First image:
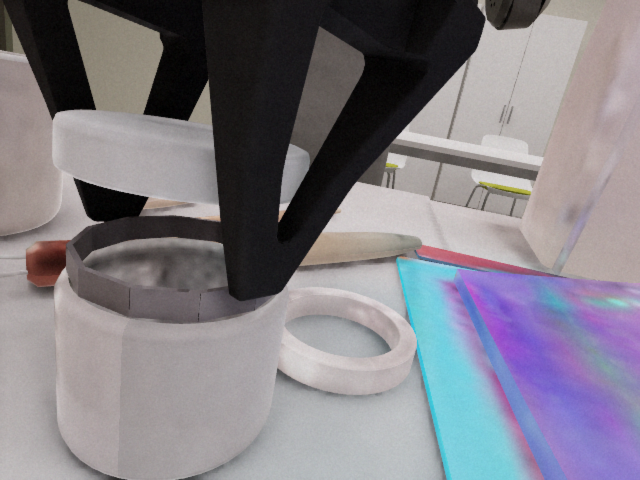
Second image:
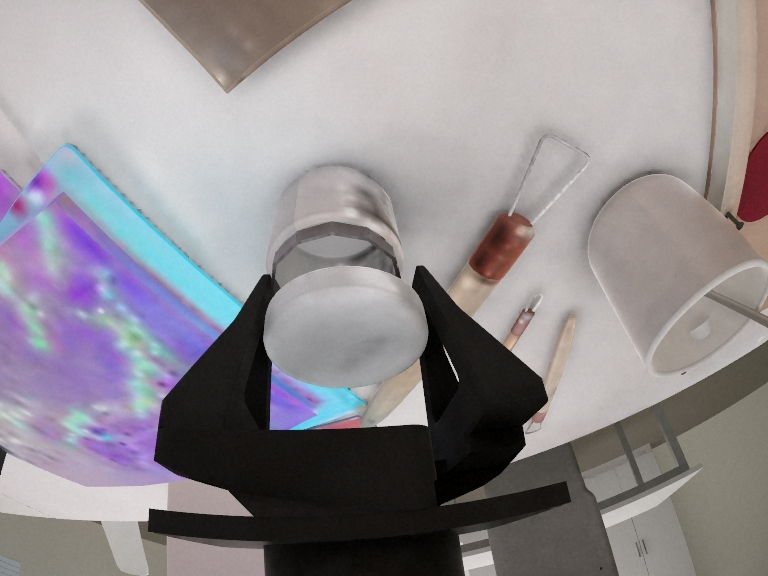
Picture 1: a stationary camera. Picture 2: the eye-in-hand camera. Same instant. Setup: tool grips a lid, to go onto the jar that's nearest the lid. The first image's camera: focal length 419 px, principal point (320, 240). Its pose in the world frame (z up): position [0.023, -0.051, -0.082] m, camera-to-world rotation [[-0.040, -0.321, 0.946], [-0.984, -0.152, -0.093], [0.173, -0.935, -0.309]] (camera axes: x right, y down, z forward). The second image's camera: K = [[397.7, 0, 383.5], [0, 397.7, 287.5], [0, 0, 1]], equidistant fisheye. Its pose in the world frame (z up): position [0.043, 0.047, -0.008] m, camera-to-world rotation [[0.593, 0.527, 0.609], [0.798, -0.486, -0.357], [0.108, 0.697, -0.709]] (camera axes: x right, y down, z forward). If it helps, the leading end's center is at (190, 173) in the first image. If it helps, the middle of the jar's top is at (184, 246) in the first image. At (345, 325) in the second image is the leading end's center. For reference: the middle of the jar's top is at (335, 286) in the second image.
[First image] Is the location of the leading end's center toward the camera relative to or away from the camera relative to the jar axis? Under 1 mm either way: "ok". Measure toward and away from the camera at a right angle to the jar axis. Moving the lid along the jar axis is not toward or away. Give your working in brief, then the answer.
The first image: leading end at (190, 173), jar at (184, 246)
The second image: leading end at (345, 325), jar at (335, 286)
Let g be the gap along the axis, d the offset away from the first image's camera, and s the offset to the right in the first image
s ≈ -0.1 mm
In the first image it looks 19.2 mm out along the axis: 0.93 g + 0.36 d = 19.2
In the second image it looks 3.1 mm across the axis (right is positive): 0.8 d - 0.6 s = 3.1
Solving: g = 19.2 mm, d = 3.8 mm
Answer: away

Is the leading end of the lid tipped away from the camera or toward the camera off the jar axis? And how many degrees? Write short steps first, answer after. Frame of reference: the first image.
Leading end at (190, 173)
10 mm back along its center line: (193, 134)
If it were straight, that would be at (193, 134)
The difference has a component of 0.1 px away from the camera
At about 0.47 px/mm, that's 0.1 / 0.47 = 0.2 mm
Its rear end leans asin(0.2 / 10) = 1° that way, so its leading end points toward the camera
Answer: toward, 1°

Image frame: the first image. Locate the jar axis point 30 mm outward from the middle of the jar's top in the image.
(193, 132)

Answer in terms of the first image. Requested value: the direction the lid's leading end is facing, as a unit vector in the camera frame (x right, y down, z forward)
[-0.18, 0.94, 0.29]

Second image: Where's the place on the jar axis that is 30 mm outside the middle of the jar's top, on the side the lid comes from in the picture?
(337, 344)

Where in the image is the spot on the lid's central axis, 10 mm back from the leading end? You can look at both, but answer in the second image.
(346, 346)

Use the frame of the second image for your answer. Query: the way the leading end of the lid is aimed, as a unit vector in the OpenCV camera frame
[-0.11, -0.71, 0.69]

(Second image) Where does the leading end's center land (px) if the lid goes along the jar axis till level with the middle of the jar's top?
(343, 289)

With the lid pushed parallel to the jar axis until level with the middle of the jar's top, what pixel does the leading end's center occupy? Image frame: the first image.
(184, 241)

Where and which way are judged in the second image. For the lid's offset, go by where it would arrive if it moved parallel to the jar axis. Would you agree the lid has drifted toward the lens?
No

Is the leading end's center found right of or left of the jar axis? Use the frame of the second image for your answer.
right

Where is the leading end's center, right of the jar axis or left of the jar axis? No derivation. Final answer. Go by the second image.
right
